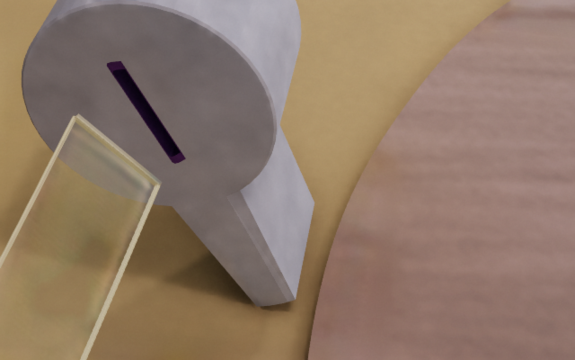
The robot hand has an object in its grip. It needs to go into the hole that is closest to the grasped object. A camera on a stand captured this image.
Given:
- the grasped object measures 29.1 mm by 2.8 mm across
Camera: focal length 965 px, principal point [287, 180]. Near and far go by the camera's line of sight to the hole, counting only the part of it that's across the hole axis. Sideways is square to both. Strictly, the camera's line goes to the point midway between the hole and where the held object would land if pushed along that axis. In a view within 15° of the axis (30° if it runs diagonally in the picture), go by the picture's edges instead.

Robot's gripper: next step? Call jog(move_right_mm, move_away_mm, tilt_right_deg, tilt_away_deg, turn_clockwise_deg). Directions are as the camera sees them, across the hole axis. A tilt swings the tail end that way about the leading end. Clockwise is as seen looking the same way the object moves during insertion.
jog(3.4, -8.2, 1, -1, 22)
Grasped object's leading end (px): [119, 147]
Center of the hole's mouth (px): [147, 113]
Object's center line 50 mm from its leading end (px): [49, 292]
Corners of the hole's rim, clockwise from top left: [111, 71], [124, 67], [181, 154], [169, 157]
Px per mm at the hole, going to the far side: 2.8
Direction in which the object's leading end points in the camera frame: [0.19, -0.67, 0.72]
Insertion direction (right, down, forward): [0.16, -0.68, 0.72]
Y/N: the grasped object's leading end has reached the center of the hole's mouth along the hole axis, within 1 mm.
No
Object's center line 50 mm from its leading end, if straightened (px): [55, 292]
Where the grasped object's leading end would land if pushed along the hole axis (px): [126, 129]
